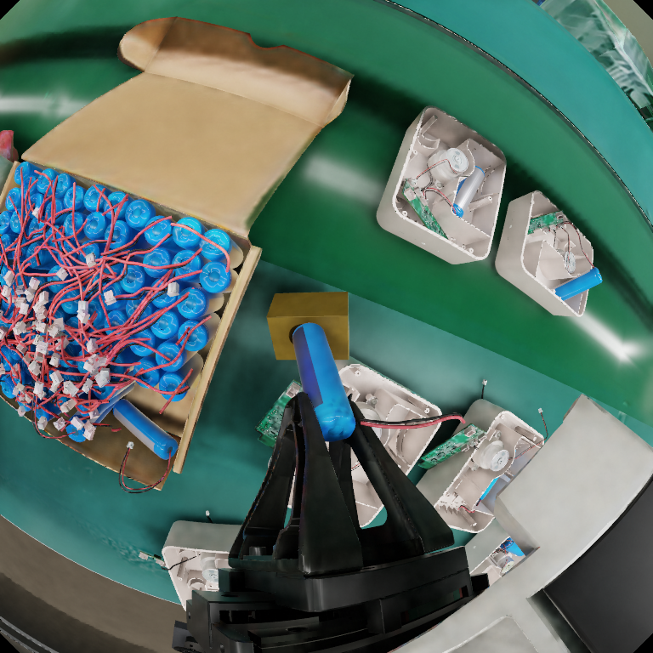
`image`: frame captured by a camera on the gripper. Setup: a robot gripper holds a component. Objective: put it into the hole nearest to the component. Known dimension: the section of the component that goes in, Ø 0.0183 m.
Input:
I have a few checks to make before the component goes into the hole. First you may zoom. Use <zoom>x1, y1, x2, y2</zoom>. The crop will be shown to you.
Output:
<zoom>190, 310, 330, 450</zoom>
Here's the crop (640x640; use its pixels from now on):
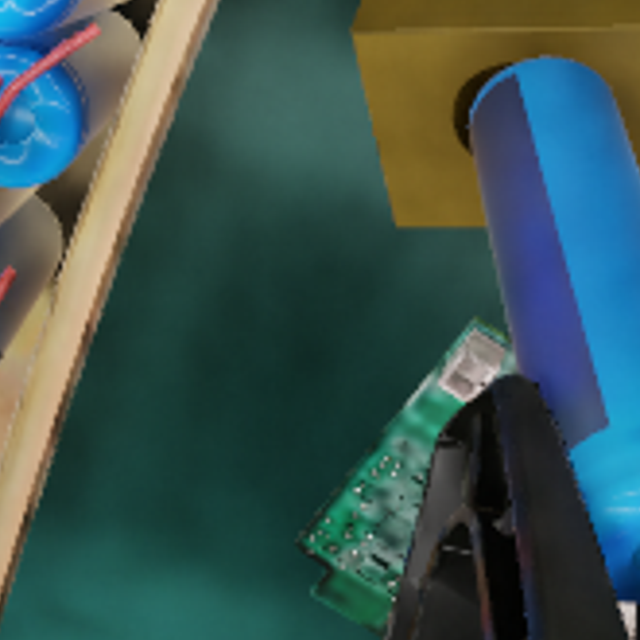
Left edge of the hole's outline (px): (451, 109)
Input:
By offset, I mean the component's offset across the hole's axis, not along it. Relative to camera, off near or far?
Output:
Near
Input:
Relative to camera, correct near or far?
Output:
Far
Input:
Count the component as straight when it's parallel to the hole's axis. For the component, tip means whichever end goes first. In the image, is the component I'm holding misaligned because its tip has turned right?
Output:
No
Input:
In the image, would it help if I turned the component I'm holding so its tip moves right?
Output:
Yes
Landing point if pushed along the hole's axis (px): (544, 100)
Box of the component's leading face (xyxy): [468, 53, 614, 174]
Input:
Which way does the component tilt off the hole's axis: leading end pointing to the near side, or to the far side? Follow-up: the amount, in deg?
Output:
Far side, 5.6°
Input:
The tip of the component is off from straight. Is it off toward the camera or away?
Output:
away
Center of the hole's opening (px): (526, 122)
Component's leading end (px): (541, 115)
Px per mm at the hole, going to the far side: 6.0
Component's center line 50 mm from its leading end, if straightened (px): (487, 448)
